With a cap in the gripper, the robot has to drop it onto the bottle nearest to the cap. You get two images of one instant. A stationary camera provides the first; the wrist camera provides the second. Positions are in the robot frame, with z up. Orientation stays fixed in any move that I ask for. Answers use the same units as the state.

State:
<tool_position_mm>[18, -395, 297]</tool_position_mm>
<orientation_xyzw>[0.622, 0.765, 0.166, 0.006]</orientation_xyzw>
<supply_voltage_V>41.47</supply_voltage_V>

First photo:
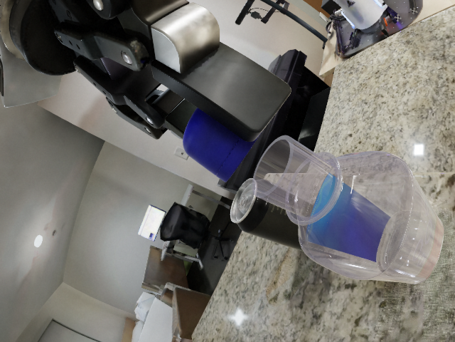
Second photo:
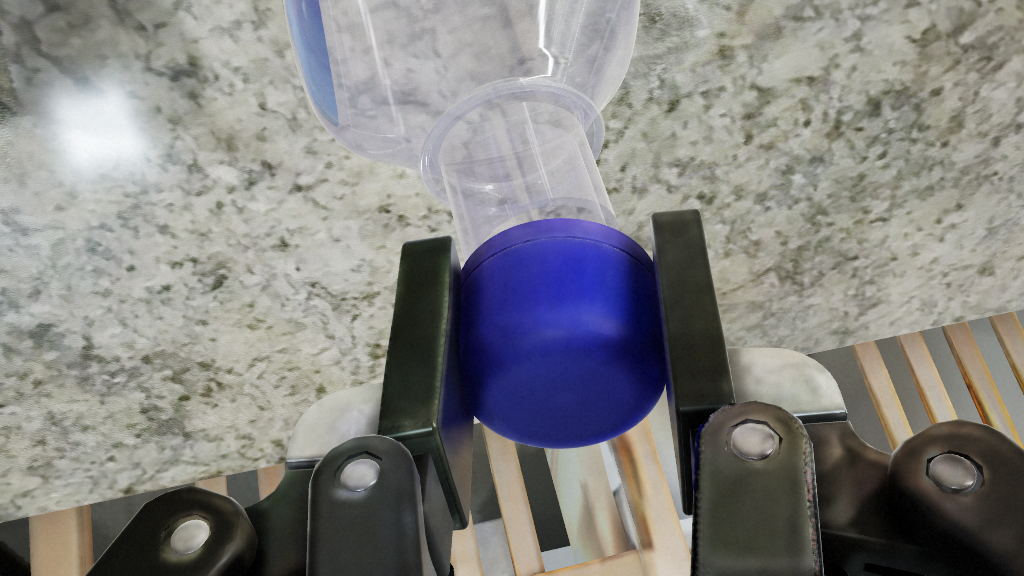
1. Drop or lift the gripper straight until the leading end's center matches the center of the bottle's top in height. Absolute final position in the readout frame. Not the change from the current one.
[18, -395, 287]
